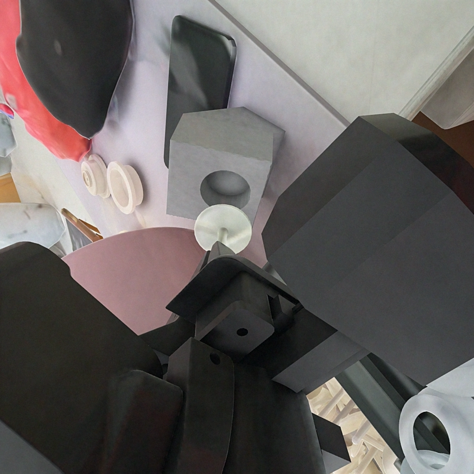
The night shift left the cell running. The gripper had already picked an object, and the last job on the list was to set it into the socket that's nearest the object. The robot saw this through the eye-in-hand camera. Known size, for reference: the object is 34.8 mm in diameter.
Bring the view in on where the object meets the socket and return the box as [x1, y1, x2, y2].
[180, 160, 300, 280]
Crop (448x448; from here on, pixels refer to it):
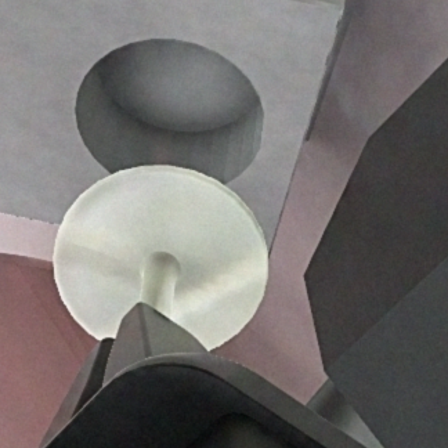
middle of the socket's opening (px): (169, 120)
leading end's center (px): (161, 262)
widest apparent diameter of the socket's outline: 191 px
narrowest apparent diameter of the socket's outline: 154 px
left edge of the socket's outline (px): (75, 102)
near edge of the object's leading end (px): (179, 165)
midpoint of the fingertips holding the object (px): (145, 348)
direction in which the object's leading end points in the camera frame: [0.03, -0.48, 0.88]

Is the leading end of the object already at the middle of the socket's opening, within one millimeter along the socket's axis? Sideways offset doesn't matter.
no
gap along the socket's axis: 39.4 mm
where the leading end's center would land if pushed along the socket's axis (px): (187, 120)

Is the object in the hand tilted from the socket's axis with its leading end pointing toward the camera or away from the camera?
away

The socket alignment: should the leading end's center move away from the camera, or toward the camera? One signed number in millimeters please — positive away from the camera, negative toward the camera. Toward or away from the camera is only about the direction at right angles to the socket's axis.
0.8

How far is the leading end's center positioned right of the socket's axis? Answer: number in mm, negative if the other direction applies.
3.2

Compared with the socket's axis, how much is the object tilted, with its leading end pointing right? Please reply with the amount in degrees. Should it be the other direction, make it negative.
-1

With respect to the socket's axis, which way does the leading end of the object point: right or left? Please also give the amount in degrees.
left, 1°
